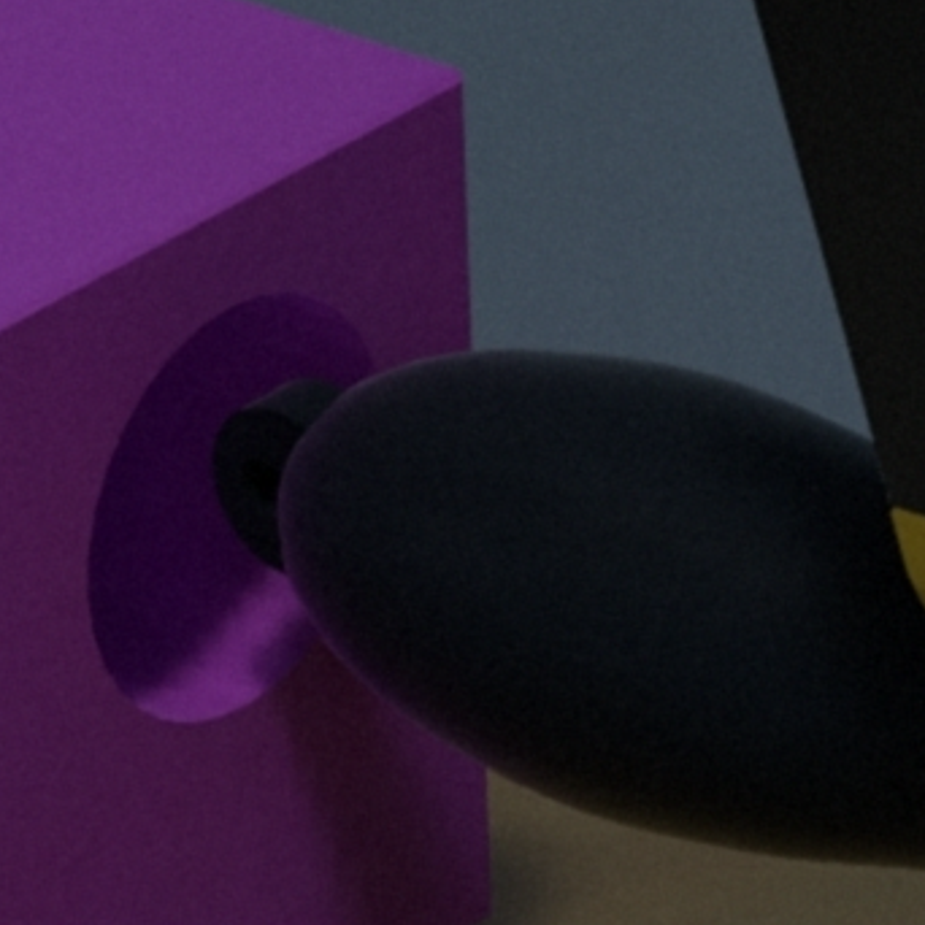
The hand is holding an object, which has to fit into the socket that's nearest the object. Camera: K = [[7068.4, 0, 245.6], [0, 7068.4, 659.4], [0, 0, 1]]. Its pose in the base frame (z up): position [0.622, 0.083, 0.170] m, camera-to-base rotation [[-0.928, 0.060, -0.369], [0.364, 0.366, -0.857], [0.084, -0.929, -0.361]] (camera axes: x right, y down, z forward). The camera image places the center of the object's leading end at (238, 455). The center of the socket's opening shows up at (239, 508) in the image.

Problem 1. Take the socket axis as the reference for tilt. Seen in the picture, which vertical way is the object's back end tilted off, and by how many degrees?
Up, 2°
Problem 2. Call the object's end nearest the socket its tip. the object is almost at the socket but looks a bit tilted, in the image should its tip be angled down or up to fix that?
its tip should be angled up.
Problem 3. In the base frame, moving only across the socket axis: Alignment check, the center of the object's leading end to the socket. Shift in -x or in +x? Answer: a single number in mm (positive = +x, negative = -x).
-1.3
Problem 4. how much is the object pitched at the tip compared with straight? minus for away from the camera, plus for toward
-2°
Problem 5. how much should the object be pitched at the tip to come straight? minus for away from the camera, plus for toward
+2°
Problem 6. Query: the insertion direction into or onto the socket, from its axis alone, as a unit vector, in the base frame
[0.46, -0.89, 0.00]
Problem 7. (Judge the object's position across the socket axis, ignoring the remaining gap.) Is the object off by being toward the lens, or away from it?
Toward the lens, 3.1 mm.
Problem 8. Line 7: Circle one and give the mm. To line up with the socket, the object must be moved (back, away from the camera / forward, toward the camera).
Back, away from the camera, 3.1 mm
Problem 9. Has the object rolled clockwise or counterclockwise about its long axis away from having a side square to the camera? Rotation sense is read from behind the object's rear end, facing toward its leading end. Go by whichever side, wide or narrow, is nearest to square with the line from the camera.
counterclockwise
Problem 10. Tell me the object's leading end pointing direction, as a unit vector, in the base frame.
[0.44, -0.90, -0.04]
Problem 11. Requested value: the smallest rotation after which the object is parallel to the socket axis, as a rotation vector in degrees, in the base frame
[-2, -1, 1]
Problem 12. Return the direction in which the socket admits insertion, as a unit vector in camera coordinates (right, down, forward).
[-0.75, -0.30, 0.59]
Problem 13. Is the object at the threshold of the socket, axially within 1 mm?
yes
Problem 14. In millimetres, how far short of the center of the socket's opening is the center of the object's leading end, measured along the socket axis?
0.7 mm
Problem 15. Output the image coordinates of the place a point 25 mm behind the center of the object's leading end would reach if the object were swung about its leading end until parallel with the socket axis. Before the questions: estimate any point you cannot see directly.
(535, 567)
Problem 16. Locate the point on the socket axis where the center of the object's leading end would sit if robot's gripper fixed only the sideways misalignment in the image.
(247, 511)
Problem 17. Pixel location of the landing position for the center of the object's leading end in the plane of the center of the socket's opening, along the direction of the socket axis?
(230, 453)
